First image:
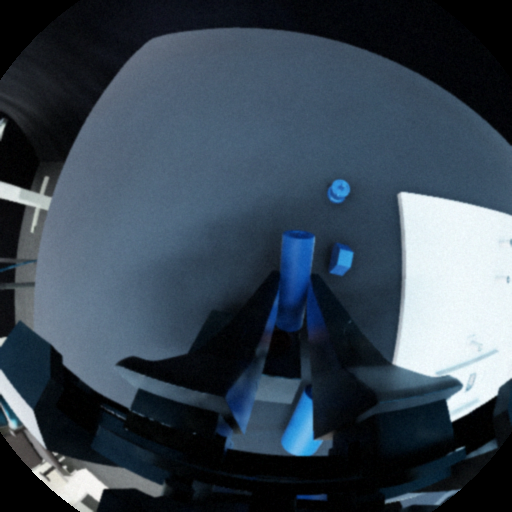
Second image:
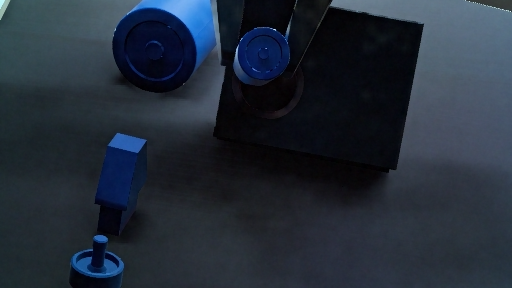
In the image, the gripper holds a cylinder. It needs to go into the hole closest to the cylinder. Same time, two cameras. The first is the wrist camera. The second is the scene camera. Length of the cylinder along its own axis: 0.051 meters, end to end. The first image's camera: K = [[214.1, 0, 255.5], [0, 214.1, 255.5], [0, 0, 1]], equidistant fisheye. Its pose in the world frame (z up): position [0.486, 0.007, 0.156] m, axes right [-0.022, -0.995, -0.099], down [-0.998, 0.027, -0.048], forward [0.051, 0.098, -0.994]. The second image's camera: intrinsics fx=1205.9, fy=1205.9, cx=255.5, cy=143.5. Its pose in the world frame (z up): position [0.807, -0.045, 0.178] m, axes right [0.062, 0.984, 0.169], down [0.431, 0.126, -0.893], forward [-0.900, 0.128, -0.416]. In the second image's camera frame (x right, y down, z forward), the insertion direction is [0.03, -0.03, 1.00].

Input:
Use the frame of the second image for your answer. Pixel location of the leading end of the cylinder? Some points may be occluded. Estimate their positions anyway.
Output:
x=255, y=62
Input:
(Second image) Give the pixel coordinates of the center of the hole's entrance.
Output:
x=267, y=82
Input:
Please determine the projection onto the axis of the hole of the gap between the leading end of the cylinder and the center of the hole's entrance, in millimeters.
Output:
17
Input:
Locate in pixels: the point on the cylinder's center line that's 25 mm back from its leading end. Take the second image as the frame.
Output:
x=259, y=58
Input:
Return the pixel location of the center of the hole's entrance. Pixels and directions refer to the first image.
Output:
x=276, y=340
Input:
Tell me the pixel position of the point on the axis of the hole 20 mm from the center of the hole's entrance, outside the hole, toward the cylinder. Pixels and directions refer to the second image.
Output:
x=266, y=81
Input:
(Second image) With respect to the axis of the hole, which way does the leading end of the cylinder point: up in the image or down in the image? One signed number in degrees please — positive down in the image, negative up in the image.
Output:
1
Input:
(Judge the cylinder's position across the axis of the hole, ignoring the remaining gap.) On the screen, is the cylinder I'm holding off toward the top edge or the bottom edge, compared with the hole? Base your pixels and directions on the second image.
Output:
top
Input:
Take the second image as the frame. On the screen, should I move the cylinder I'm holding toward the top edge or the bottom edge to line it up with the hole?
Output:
bottom
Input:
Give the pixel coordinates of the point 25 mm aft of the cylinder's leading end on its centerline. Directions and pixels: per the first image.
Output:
x=293, y=284
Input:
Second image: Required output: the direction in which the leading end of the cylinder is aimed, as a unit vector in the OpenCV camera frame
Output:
[-0.04, -0.02, 1.00]
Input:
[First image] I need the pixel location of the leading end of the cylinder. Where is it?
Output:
x=288, y=324
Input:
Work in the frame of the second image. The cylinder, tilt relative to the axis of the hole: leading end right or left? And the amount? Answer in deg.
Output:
4 degrees left
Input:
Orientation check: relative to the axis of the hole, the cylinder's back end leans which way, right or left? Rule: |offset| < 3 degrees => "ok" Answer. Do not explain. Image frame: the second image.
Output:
Right
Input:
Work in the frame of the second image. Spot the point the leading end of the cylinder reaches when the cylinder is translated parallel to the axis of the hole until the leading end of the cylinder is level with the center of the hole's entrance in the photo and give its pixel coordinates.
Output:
x=257, y=64
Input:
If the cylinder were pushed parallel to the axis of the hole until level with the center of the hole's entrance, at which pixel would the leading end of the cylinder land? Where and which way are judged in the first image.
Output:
x=283, y=346
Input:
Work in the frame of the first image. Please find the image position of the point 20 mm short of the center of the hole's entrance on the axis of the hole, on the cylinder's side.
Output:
x=281, y=313
